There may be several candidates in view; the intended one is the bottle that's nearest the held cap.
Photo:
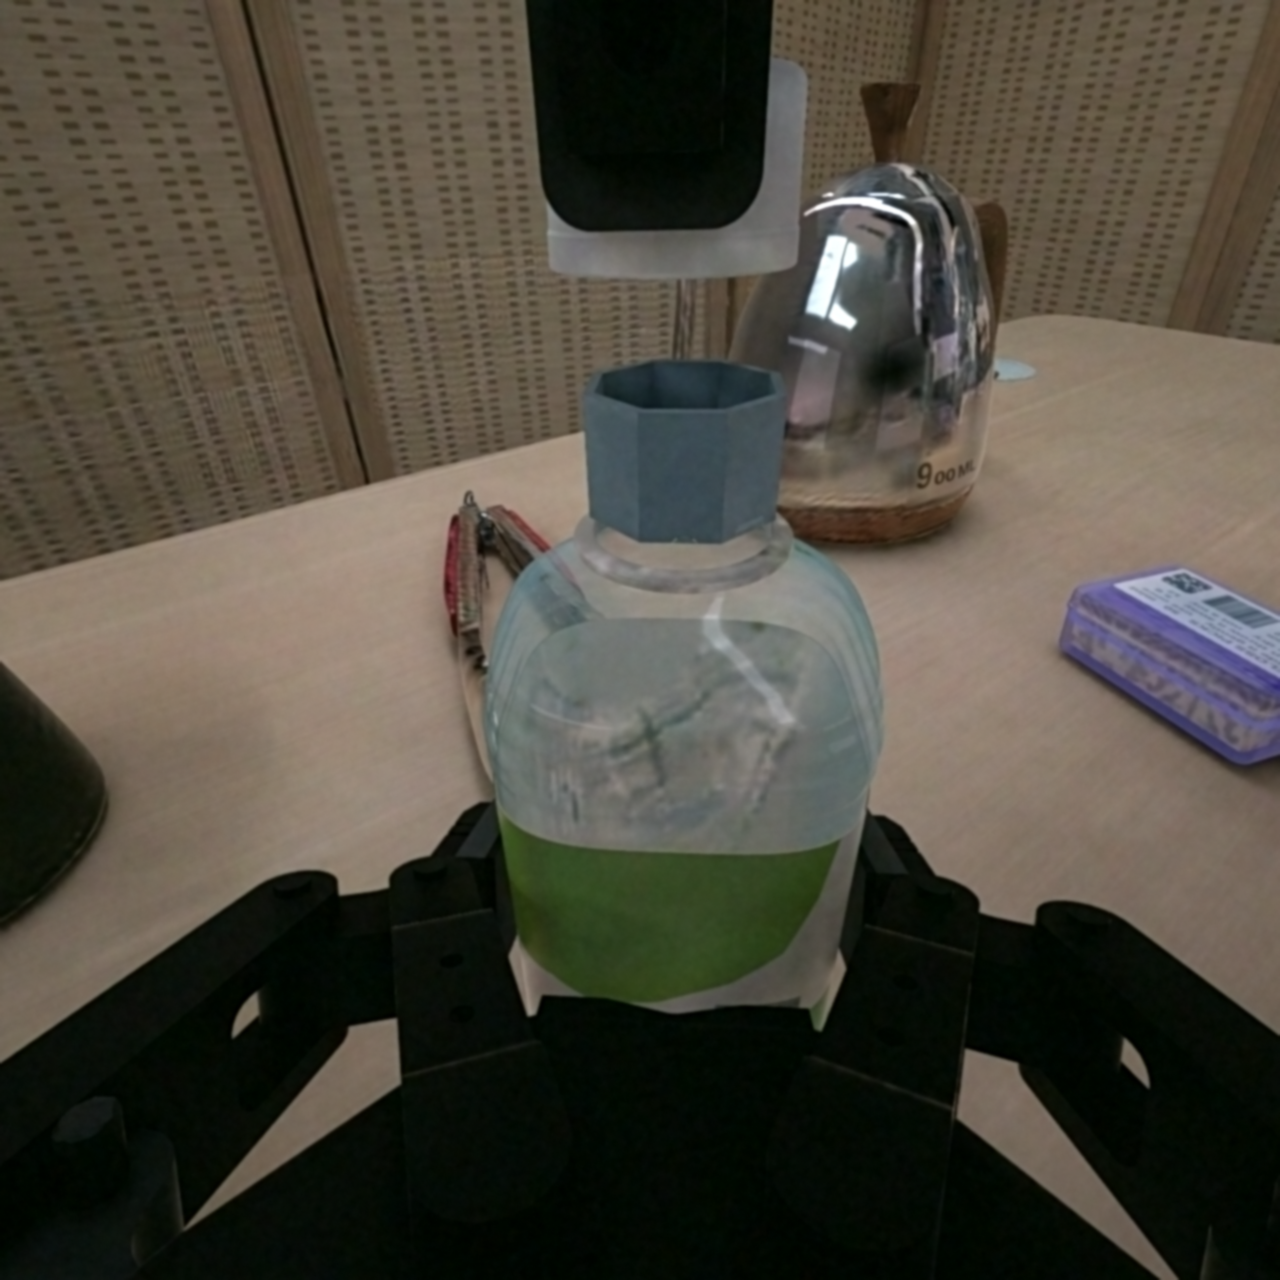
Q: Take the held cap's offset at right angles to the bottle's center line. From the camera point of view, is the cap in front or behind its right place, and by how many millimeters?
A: Behind, 9.1 mm

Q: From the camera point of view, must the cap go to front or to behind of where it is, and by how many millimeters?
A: To front, 9.1 mm

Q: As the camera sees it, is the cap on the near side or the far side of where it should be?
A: the far side

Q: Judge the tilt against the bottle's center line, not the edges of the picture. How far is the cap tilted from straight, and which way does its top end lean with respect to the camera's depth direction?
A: 2 degrees, top end away from the camera

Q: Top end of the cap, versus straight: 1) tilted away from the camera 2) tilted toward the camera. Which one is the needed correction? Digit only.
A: 2

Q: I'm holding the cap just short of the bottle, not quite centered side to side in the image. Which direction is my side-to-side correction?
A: Rightward.
